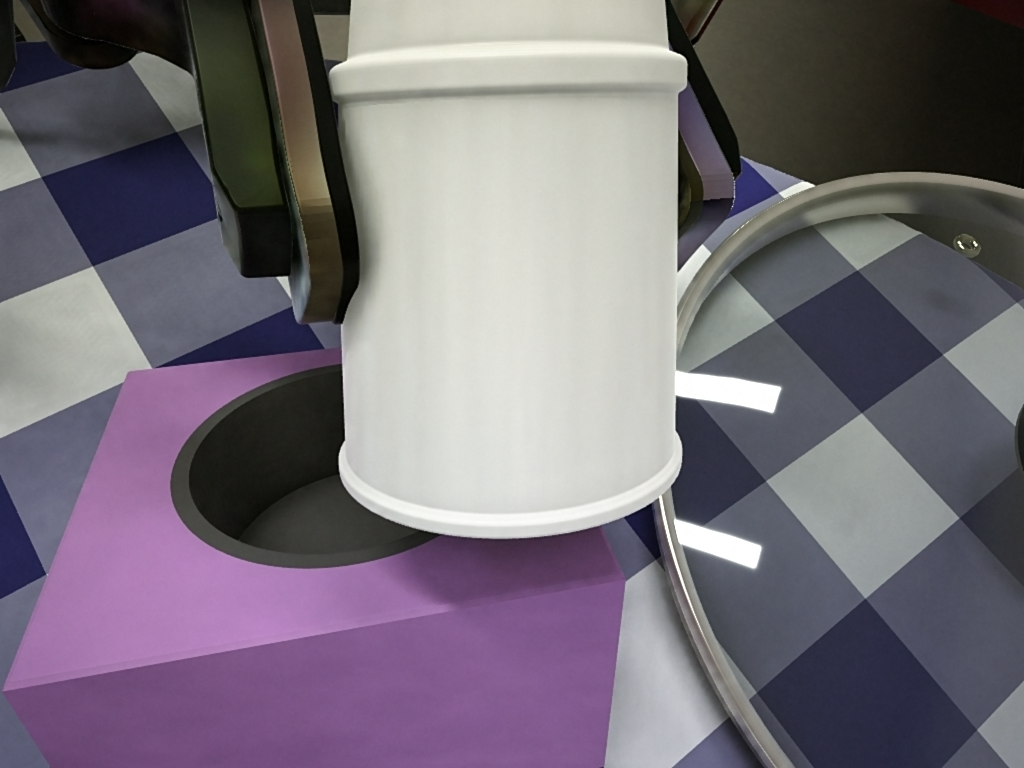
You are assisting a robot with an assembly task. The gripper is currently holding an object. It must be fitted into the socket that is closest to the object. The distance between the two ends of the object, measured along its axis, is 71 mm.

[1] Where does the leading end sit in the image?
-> (511, 452)

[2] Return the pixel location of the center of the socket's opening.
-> (346, 446)

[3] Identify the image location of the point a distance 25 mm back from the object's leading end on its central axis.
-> (506, 272)

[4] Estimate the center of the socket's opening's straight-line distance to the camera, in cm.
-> 13.3 cm

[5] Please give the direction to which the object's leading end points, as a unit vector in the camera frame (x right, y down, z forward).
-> [0.02, 0.94, 0.34]

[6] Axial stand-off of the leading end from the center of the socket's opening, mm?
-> 16.2 mm

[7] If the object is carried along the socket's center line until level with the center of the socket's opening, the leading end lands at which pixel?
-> (511, 537)

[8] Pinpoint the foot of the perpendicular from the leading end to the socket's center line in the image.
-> (333, 367)

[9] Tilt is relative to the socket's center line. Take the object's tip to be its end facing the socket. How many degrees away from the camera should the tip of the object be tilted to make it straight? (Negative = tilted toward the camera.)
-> 13.7°

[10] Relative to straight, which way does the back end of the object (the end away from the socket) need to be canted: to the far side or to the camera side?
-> Camera side

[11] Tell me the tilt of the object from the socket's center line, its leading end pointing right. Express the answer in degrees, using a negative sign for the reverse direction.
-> -1.3

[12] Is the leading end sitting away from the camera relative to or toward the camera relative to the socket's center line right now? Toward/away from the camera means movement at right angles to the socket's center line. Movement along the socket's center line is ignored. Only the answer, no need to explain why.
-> Toward
